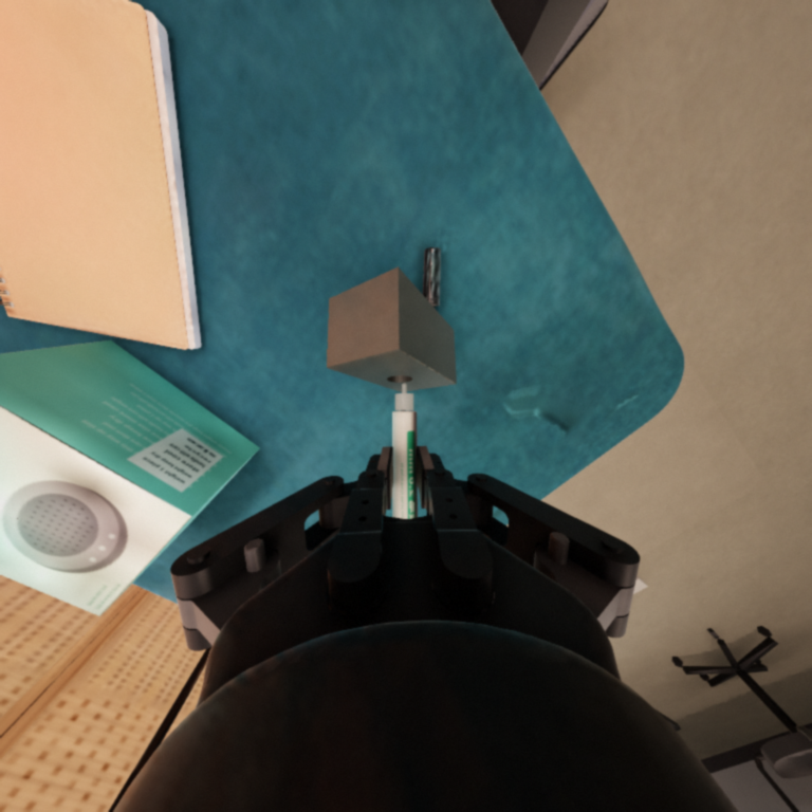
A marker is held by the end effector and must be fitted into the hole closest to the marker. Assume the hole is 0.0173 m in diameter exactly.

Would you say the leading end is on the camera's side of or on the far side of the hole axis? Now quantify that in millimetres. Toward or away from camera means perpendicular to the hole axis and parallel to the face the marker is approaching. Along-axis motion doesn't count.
Can't tell exactly from this view: somewhere between 5.0 mm to the camera's side and 7.0 mm to the far side. A closer look or another angle would help.
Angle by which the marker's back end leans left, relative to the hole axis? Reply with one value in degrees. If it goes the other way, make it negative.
0
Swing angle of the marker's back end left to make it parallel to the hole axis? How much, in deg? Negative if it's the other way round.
0
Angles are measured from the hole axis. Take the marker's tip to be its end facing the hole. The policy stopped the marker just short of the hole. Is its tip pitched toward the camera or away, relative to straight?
Its tip is pitched toward the camera.
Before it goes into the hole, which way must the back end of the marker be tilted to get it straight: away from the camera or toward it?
The back end must be tilted 6° toward the camera.
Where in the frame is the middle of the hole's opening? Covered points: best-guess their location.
x=399, y=379
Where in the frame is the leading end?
x=404, y=382
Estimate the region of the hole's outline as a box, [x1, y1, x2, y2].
[387, 375, 412, 382]
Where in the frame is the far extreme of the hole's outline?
x=400, y=382
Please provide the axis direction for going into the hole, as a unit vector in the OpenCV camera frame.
[-0.02, -0.99, 0.16]
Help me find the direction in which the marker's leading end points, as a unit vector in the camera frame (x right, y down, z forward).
[-0.01, -1.00, 0.06]
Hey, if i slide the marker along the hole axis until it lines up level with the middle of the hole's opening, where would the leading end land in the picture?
x=404, y=378
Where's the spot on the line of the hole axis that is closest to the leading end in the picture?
x=399, y=383
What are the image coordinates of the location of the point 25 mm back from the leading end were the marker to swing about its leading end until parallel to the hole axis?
x=404, y=420
